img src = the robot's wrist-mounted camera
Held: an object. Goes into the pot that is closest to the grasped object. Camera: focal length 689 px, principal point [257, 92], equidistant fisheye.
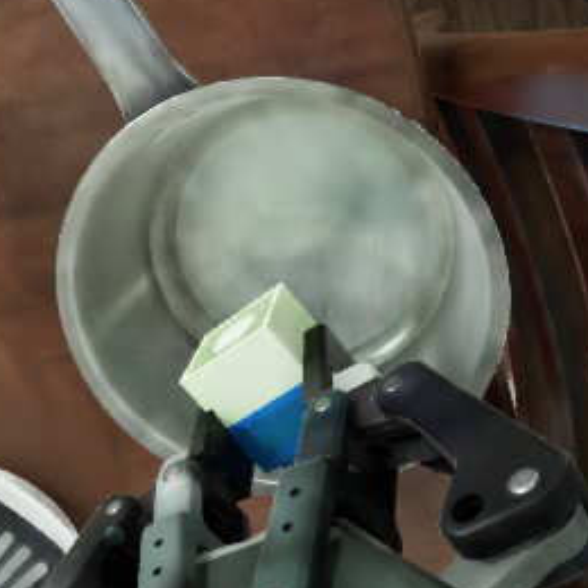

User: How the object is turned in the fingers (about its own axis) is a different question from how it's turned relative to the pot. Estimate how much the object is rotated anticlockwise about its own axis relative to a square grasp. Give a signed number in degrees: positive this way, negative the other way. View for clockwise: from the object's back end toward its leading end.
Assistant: 6

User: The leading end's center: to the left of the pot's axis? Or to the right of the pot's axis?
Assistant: Right

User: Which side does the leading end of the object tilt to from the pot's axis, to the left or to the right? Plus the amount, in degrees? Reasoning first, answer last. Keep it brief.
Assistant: Leading end at [281, 353]
30 mm back along its center line: [267, 401]
If it were straight, that would be at [265, 401]
The difference has a component of 1.5 px to the right
At about 3.61 px/mm, that's 1.5 / 3.61 = 0.4 mm
Its back end leans asin(0.4 / 30) = 1° that way, so its leading end points to the left
So: Left, 1 degree

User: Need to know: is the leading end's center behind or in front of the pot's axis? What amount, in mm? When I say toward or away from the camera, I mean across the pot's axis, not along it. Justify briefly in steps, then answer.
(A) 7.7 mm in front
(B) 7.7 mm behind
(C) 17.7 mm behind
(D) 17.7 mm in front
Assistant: Leading end at [281, 353], pot at [271, 313]
Gap along the axis ≈ 9.7 mm
Pushed straight in, it lands at [285, 340]
Its miss has a component of 20.8 px away from the viewer
Scale that way ≈ 2.7 px/mm
Offset = 20.8 / 2.7 = 7.7 mm
So: B

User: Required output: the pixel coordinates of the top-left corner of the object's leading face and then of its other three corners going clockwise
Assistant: [205, 335], [282, 281], [358, 370], [280, 418]

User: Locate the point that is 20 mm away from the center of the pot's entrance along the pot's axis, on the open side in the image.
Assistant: [261, 340]

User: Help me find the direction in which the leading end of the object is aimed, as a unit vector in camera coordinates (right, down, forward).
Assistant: [0.16, -0.10, 0.98]

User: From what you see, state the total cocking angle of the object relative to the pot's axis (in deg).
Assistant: 1 degree
